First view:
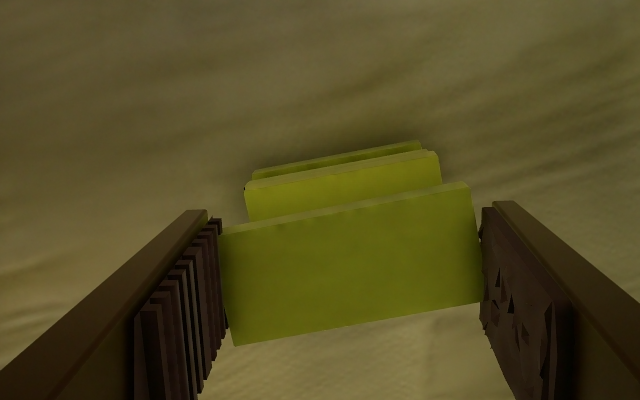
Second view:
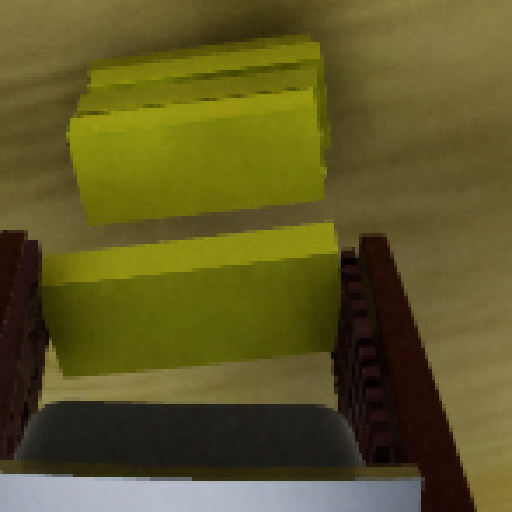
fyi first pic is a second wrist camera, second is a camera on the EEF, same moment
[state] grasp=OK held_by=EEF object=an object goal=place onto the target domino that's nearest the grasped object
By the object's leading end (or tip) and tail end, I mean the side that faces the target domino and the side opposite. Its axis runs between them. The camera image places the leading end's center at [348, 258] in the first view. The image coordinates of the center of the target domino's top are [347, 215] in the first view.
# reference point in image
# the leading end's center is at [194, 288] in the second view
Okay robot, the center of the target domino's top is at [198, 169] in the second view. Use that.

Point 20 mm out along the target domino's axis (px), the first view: [347, 239]
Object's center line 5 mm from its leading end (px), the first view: [348, 265]
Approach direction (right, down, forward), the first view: [0.04, -0.22, 0.97]
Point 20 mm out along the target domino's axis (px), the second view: [196, 234]
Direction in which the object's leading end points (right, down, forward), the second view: [0.07, -0.53, 0.85]
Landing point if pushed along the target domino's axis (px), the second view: [197, 171]
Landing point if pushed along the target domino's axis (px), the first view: [348, 213]
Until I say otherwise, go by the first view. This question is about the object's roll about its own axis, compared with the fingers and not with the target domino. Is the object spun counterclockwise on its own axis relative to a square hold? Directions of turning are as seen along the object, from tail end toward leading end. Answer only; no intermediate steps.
Yes
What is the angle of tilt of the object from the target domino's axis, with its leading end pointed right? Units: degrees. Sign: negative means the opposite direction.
1
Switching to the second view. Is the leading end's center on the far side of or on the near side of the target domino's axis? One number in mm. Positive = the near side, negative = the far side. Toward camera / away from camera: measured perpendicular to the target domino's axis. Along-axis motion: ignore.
0
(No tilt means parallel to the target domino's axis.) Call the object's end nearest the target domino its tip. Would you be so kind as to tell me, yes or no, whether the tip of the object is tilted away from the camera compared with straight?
No
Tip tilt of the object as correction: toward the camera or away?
As correction, the tip should be tilted 2° away from the camera.
